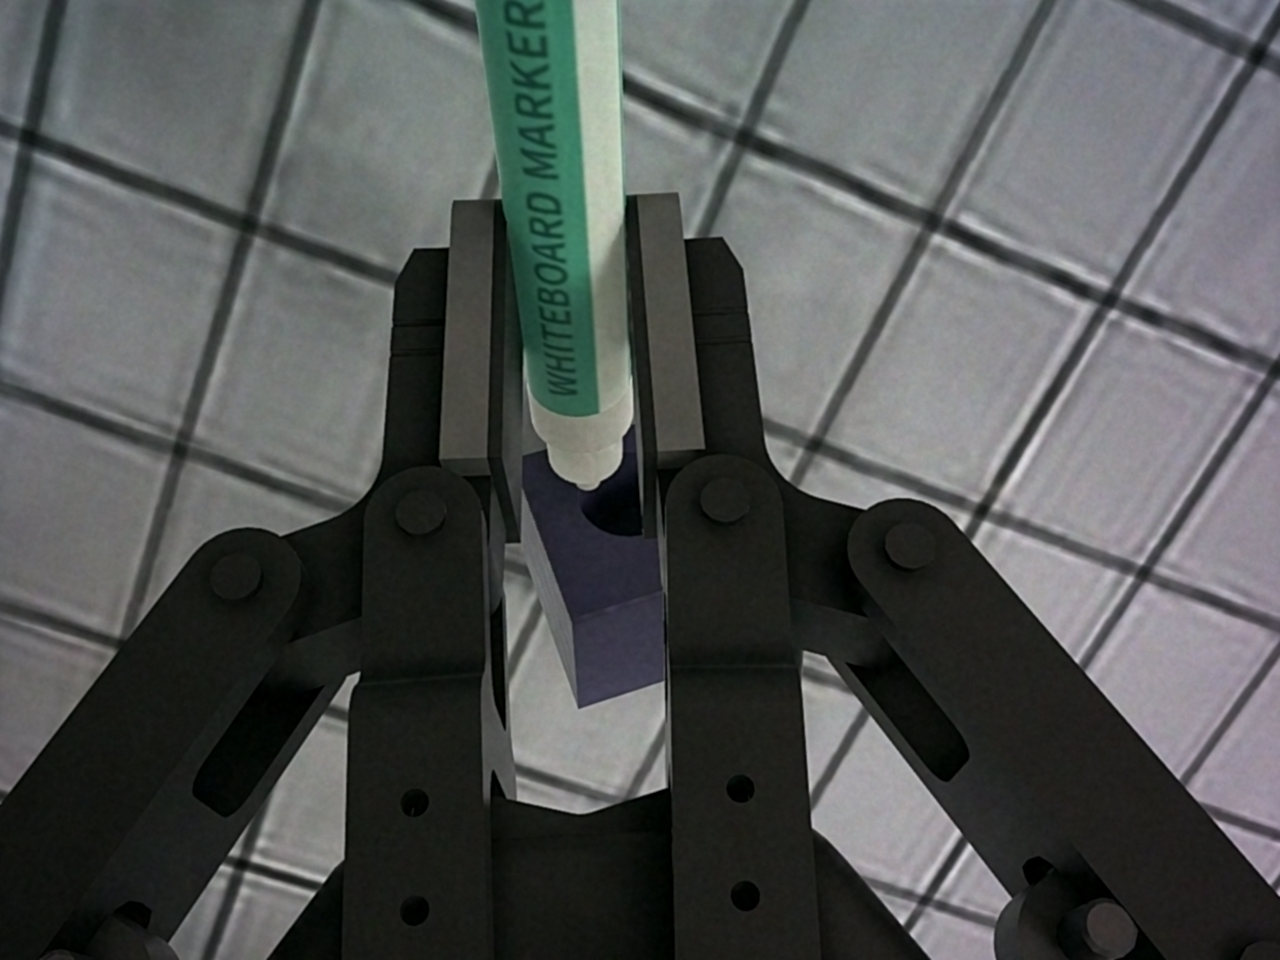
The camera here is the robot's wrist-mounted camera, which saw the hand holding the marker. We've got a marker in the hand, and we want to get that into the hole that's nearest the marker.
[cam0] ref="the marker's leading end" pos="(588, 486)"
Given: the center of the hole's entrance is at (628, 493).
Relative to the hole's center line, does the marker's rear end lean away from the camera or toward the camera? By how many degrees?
1° away
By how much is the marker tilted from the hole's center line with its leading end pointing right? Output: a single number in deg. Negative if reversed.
+1
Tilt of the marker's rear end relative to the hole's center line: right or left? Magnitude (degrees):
1° left
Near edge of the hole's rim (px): (629, 536)
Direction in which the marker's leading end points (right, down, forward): [0.01, 0.57, 0.82]
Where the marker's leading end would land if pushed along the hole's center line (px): (588, 493)
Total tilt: 2°
